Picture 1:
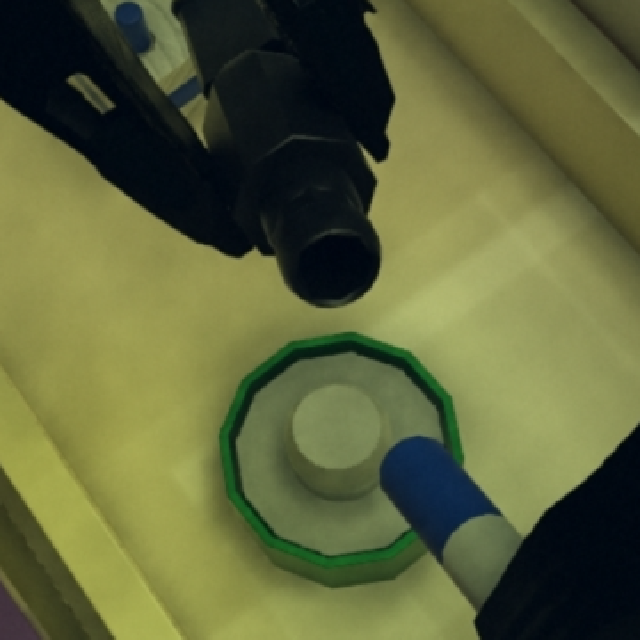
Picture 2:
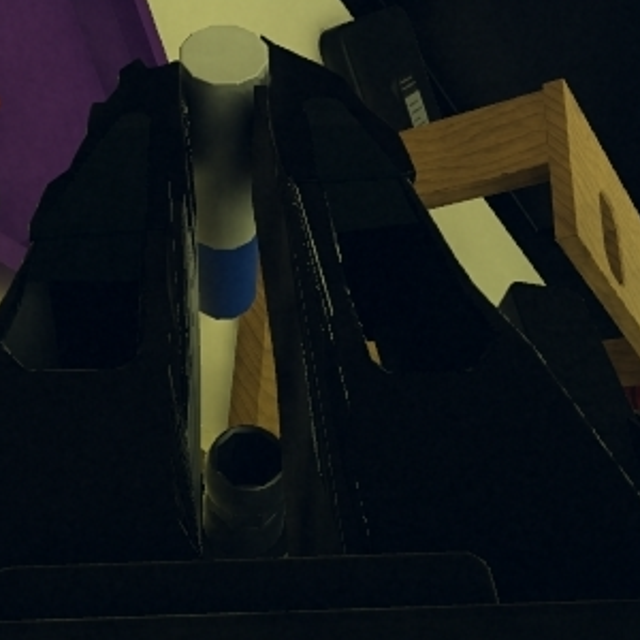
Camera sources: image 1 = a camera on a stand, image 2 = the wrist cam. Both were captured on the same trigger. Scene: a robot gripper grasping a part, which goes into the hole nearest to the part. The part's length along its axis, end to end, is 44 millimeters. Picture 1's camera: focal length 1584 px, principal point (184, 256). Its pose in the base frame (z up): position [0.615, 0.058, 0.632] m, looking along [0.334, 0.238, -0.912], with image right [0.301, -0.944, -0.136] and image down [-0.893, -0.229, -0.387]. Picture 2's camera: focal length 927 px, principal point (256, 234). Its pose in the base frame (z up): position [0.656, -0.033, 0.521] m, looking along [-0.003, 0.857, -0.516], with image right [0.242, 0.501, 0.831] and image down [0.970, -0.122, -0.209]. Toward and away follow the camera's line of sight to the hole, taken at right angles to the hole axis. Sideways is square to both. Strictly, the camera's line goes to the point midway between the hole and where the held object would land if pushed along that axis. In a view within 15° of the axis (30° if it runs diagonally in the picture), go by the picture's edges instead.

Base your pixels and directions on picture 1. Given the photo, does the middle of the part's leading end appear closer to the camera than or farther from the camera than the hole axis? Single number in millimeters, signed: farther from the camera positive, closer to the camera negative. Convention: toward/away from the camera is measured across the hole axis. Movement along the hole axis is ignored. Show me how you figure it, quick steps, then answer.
Picture 1: leading end at (409, 464), hole at (335, 269)
Picture 2: leading end at (223, 295), hole at (247, 456)
Let g be the gap along the axis, d the offset away from picture 1's camera, and s the offset to the right in picture 1
s ≈ -1.1 mm
In picture 1 it looks 24.3 mm out along the axis: 0.58 g + 0.81 d = 24.3
In picture 2 it looks -4.8 mm across the axis (right is positive): -0.99 d - 0.12 s = -4.8
Solving: g = 34.9 mm, d = 5.0 mm
=> 5.0
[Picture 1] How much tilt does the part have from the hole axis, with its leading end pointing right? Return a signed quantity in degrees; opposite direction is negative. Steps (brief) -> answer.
Leading end at (409, 464)
20 mm back along its center line: (492, 564)
If it were straight, that would be at (460, 583)
The difference has a component of 36.3 px right
At about 9.43 px/mm, that's 36.3 / 9.43 = 3.8 mm
Its tail end leans asin(3.8 / 20) = 11° that way, so its leading end points left
=> -11
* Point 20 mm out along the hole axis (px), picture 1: (373, 356)
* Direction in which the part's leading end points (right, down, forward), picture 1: [-0.32, -0.43, 0.85]
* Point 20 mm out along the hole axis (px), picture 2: (253, 377)
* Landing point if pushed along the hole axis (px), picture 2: (219, 445)
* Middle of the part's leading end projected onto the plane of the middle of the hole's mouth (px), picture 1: (339, 300)
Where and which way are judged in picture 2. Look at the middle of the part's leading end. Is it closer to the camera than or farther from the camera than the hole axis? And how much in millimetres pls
Farther, 1.8 mm
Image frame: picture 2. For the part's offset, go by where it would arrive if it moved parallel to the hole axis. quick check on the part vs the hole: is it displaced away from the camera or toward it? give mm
away from the camera, 1.8 mm
